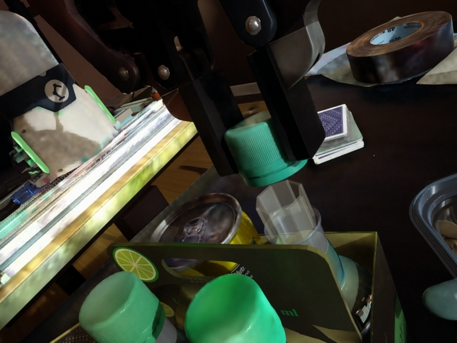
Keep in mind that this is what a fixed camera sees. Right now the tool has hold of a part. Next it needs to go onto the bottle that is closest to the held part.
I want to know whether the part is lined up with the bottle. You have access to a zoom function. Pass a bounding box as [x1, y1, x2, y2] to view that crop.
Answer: [190, 100, 350, 260]
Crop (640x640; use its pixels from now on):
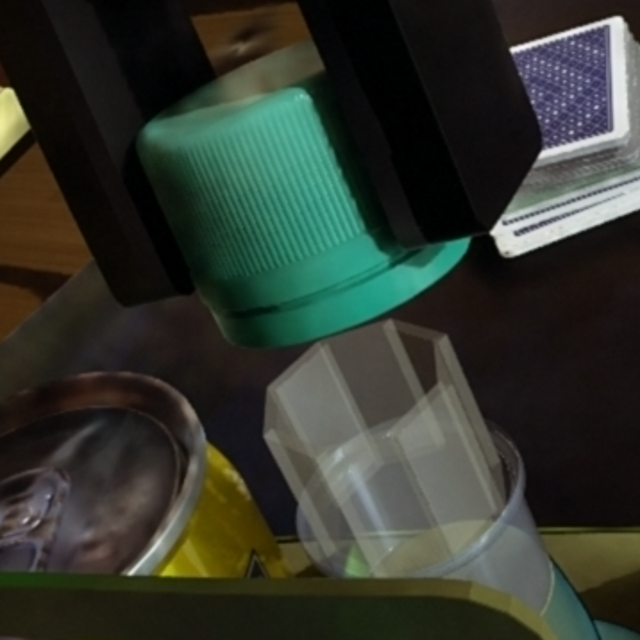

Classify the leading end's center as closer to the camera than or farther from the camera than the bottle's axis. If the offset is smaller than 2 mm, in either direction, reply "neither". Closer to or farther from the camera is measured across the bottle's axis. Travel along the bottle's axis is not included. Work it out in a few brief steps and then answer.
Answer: Leading end at [344, 282], bottle at [355, 385]
Gap along the axis ≈ 11.8 mm
Pushed straight on, it lands at [387, 376]
Its miss has a component of 5.2 px closer to the camera
Scale that way ≈ 5.83 px/mm
Offset = 5.2 / 5.83 = 0.9 mm
=> neither

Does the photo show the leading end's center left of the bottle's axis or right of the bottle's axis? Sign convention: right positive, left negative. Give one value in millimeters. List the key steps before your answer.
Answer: Leading end at [344, 282], bottle at [355, 385]
Gap along the axis ≈ 11.8 mm
Pushed straight on, it lands at [387, 376]
Its miss has a component of 33.3 px right
Scale that way ≈ 10.21 px/mm
Offset = 33.3 / 10.21 = 3.3 mm
=> 3.3

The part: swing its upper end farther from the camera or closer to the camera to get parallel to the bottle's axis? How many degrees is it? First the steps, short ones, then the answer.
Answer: If it were straight, the part would be seen about 59° from end-on
It's seen about 72° from end-on
Its upper end leans 72 - 59 = 13° farther from the camera, so its leading end points closer to the camera
=> Closer, 13 degrees

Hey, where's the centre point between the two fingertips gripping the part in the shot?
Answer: [329, 233]

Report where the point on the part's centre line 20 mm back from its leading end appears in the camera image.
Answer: [260, 89]

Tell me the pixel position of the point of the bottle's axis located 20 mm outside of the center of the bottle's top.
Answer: [278, 223]

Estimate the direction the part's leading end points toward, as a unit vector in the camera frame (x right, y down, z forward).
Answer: [0.42, 0.87, 0.26]

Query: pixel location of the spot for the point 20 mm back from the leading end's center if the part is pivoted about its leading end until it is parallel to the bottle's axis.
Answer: [262, 103]

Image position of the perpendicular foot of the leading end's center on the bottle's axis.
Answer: [311, 292]
